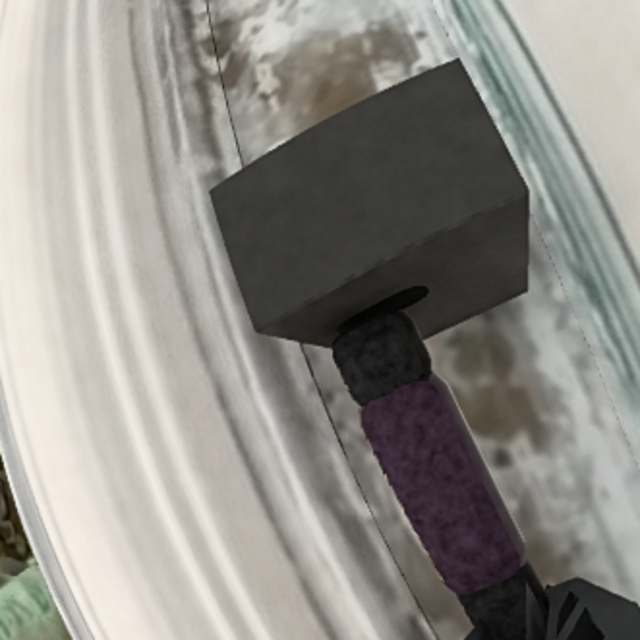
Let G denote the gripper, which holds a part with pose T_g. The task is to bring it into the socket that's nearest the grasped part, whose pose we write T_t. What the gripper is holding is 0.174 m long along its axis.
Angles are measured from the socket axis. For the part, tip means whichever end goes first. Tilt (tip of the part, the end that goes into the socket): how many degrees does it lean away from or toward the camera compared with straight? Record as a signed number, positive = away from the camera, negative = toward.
-7°
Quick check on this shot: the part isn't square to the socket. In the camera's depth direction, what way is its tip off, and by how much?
Toward the camera, 7°
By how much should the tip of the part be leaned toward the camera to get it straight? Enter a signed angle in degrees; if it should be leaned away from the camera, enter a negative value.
-7°
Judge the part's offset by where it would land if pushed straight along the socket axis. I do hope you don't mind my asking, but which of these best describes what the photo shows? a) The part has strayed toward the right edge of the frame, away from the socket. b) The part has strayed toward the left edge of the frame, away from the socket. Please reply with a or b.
b
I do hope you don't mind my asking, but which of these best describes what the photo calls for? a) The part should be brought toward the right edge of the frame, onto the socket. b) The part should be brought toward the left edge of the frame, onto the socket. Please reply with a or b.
a
